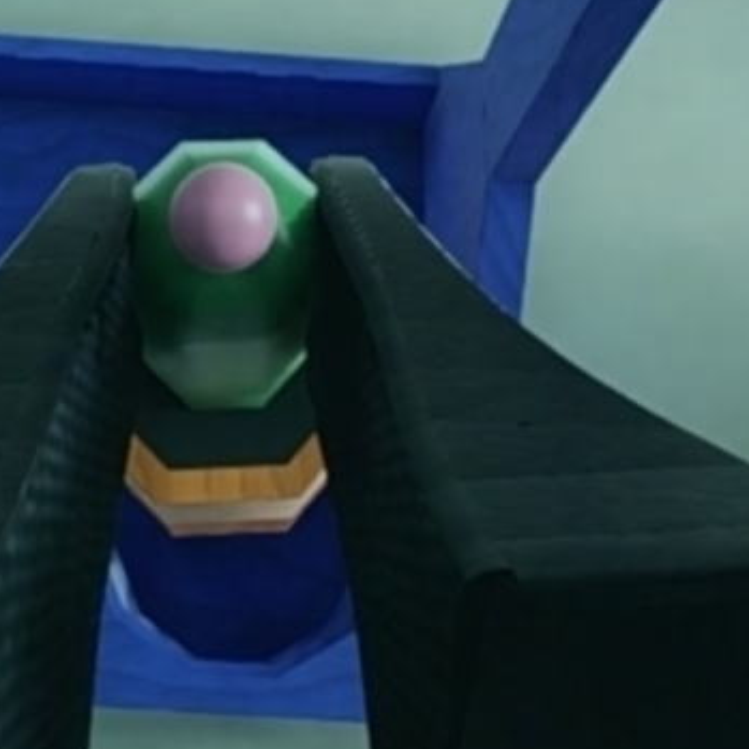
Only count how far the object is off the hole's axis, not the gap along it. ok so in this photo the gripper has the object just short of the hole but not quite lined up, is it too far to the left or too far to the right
too far to the left
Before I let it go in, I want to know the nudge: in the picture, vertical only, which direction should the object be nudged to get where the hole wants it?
Down
